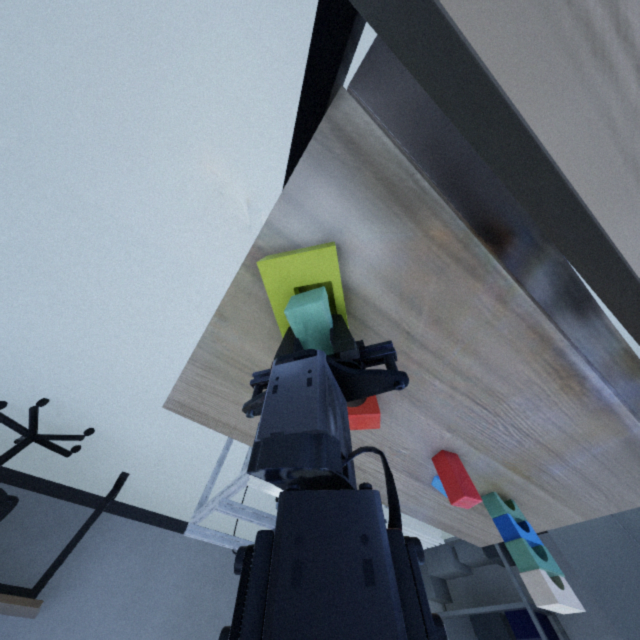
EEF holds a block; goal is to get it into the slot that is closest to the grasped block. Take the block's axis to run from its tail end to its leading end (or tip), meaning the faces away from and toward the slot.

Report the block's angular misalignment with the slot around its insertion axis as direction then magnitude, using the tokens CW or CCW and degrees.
CCW 7.6

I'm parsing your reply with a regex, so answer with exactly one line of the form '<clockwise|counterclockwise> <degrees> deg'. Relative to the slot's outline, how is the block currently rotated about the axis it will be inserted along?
counterclockwise 7.6 deg

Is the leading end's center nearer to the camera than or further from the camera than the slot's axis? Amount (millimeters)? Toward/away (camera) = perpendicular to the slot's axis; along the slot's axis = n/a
further, 2.0 mm

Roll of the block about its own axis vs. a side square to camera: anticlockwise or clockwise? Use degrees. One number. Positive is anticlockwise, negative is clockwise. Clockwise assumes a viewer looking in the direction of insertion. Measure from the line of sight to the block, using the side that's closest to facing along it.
25.2
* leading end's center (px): (319, 322)
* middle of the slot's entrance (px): (319, 318)
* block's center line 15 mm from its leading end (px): (318, 331)
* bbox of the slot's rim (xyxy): [293, 280, 343, 350]
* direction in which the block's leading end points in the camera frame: [0.06, -0.48, 0.87]
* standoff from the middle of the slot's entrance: 2.6 mm
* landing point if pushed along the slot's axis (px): (320, 320)
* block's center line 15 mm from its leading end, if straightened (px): (319, 330)
